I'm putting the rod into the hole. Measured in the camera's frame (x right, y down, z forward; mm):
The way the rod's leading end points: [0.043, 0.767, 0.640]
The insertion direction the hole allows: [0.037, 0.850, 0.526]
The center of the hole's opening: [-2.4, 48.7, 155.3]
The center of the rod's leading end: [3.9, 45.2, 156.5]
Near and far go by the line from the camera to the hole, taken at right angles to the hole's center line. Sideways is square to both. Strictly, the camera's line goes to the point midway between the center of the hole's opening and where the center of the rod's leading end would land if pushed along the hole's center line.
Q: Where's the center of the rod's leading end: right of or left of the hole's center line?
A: Right
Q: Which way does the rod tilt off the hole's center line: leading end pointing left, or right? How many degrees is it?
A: 1 degree right
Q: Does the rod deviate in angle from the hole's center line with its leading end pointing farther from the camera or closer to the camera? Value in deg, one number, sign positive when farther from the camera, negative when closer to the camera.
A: 8
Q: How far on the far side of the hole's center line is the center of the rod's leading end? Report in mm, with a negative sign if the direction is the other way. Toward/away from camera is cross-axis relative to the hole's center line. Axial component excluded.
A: 2.6
